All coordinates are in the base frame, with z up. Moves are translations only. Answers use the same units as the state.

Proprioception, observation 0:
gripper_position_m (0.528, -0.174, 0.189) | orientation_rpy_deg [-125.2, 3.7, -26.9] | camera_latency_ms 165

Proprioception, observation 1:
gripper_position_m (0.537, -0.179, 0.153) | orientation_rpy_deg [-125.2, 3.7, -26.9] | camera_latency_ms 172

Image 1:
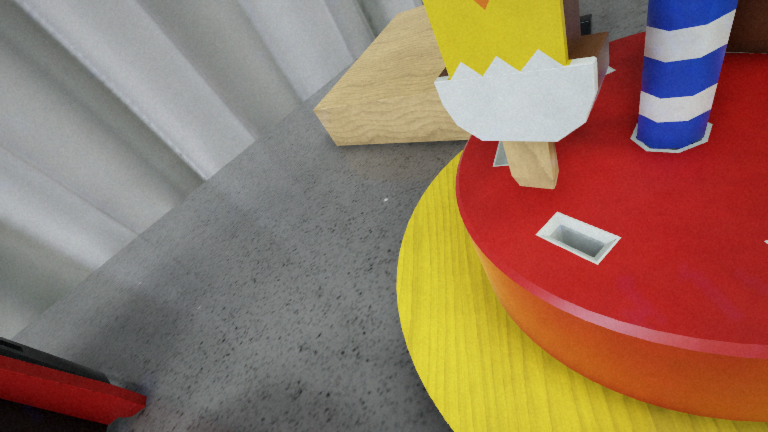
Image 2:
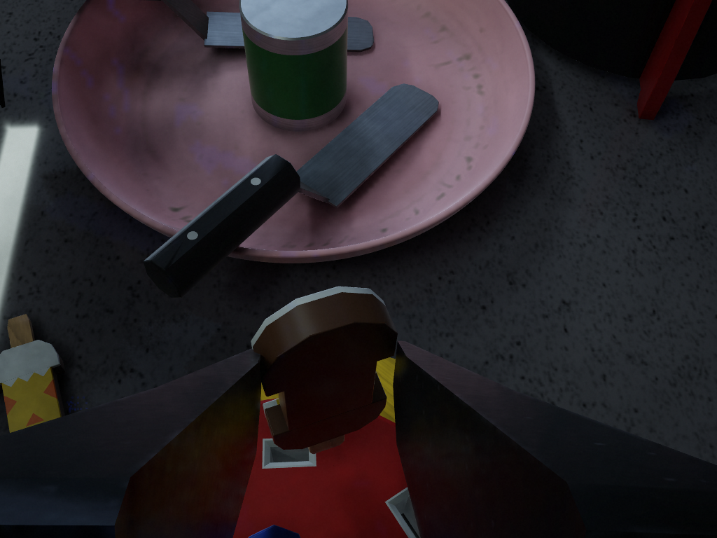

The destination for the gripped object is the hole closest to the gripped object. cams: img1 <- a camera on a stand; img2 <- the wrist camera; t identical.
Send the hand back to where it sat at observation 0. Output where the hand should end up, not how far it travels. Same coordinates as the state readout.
(0.528, -0.174, 0.189)
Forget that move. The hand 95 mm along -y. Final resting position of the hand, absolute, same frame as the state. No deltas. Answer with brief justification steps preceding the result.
Now at (0.537, -0.179, 0.153)
Move by (0.000, -0.095, 0.000)
x: 0.537 + 0.000 = 0.537
y: -0.179 - 0.095 = -0.274
z: 0.153 + 0.000 = 0.153
So: (0.537, -0.274, 0.153)
